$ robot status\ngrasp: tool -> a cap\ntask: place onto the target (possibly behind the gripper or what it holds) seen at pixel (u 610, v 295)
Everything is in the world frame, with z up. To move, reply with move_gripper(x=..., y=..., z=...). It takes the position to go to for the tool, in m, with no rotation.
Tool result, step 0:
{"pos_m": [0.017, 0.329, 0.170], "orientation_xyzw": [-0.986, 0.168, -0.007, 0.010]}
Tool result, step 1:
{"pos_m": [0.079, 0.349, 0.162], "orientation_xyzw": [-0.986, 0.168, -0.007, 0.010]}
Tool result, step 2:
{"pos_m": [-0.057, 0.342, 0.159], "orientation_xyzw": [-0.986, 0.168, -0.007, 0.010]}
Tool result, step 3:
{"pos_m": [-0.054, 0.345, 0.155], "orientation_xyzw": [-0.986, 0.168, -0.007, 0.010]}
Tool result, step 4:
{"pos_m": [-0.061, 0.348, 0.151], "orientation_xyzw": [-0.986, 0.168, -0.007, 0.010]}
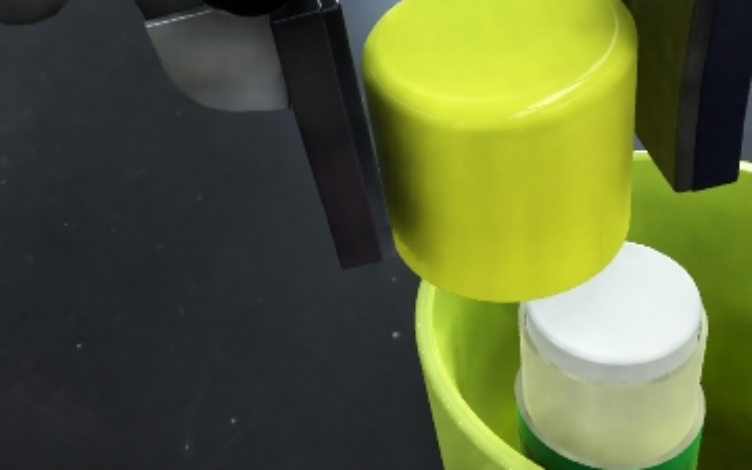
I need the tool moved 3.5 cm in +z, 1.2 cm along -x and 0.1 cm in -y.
move_gripper(x=-0.073, y=0.347, z=0.186)

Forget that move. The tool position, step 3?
[-0.054, 0.345, 0.155]

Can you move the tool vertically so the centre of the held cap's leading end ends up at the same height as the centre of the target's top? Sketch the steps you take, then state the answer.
Now at [-0.061, 0.348, 0.151]
Move by [0.000, 0.000, -0.024]
x: -0.061 + 0.000 = -0.061
y: 0.348 + 0.000 = 0.348
z: 0.151 - 0.024 = 0.127
Final answer: move_gripper(x=-0.061, y=0.348, z=0.127)
